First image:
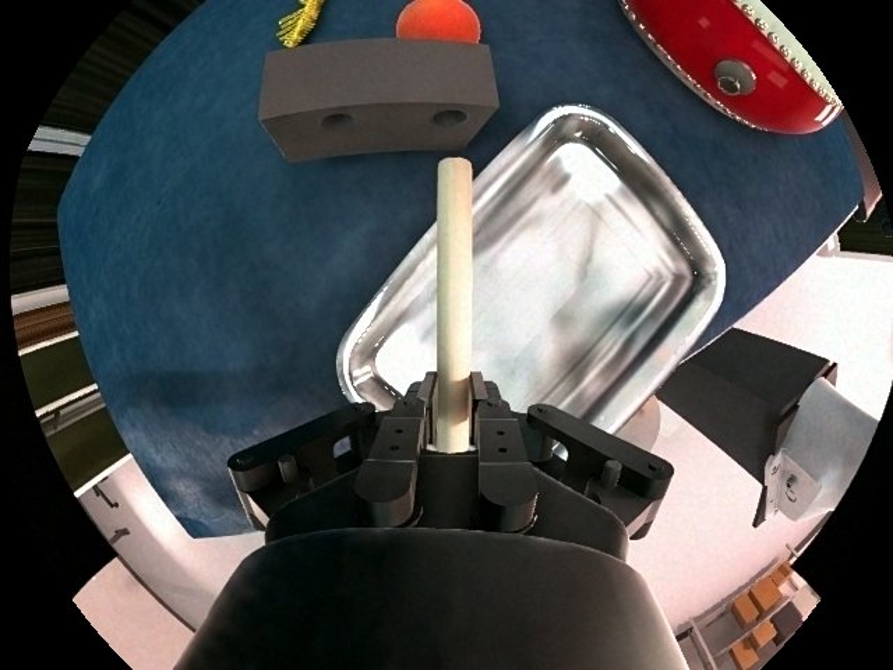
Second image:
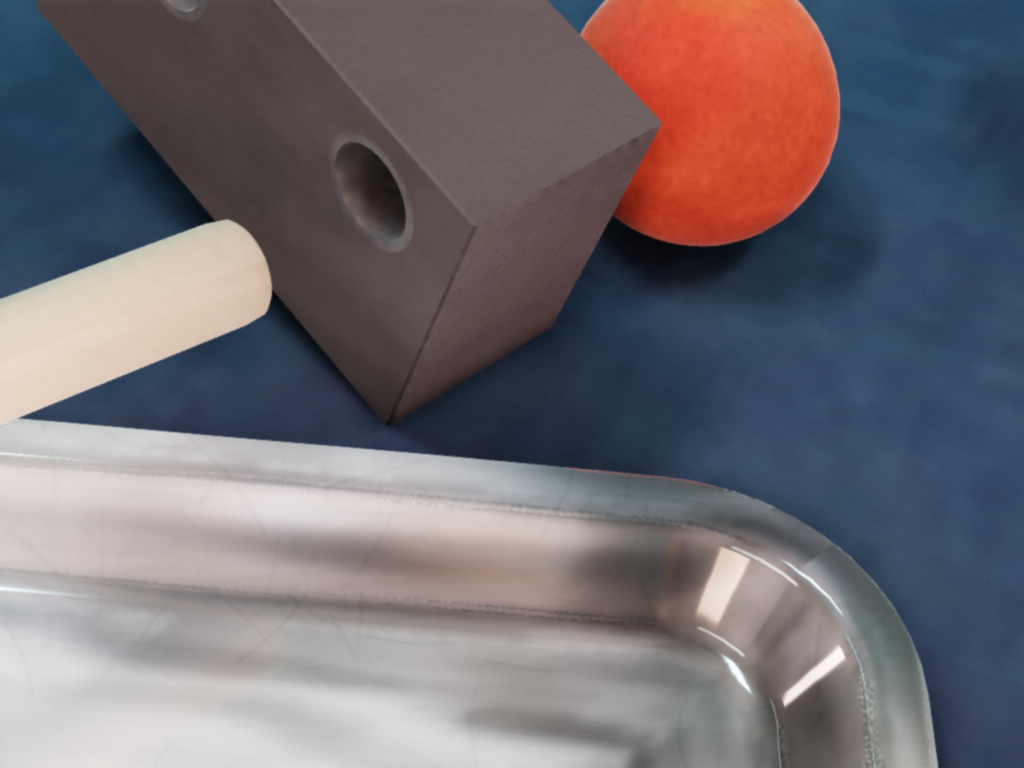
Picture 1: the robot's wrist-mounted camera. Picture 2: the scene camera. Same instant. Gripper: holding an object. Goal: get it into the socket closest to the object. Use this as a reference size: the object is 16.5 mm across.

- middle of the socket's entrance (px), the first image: [449, 117]
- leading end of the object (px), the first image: [454, 160]
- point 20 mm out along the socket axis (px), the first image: [453, 152]
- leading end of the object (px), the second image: [252, 264]
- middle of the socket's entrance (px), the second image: [369, 192]
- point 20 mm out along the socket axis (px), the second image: [271, 244]
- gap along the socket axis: 23.8 mm
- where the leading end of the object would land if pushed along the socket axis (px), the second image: [370, 202]
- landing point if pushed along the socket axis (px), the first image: [450, 119]
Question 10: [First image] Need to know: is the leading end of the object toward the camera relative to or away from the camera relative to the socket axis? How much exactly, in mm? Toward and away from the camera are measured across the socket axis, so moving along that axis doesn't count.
1.9 mm away
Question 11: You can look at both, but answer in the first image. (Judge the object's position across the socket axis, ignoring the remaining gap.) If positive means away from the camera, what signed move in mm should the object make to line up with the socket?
-1.9 mm
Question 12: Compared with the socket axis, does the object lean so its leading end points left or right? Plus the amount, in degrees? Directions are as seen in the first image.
5 deg right
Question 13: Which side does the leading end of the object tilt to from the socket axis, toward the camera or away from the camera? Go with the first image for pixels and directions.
away
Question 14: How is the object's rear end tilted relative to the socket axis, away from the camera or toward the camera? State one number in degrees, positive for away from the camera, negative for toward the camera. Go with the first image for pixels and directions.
-3
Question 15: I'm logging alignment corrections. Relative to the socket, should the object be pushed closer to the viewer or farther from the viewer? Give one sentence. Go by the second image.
It should be pushed closer to the viewer.
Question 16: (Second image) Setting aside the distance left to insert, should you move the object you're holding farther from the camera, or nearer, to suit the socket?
Nearer
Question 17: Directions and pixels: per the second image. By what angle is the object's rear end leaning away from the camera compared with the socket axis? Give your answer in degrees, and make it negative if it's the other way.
1
